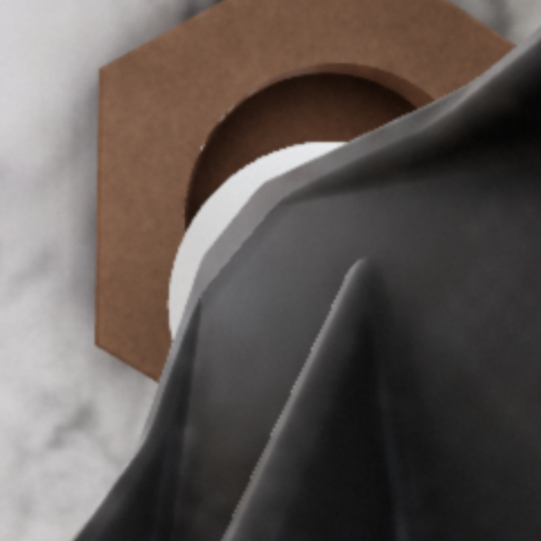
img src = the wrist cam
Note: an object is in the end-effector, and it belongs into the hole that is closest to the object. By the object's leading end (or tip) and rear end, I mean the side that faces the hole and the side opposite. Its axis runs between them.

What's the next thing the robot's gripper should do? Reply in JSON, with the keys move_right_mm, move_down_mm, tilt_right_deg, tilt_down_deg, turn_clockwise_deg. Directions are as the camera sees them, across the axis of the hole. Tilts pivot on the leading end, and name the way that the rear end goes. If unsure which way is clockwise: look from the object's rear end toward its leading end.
{"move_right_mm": 5.7, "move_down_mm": -10.4, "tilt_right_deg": -12, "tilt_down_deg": -7, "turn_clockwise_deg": 0}
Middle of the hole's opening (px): [334, 217]
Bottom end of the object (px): [314, 293]
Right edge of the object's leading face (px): [451, 286]
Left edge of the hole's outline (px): [183, 217]
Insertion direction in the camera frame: [-0.03, -0.12, 0.99]
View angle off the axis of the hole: 10°
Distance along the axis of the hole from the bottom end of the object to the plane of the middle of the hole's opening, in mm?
Hard to tell when looking along the axis: roughly 12 to 26 mm. A look from the side would settle it.
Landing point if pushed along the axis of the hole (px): [299, 280]
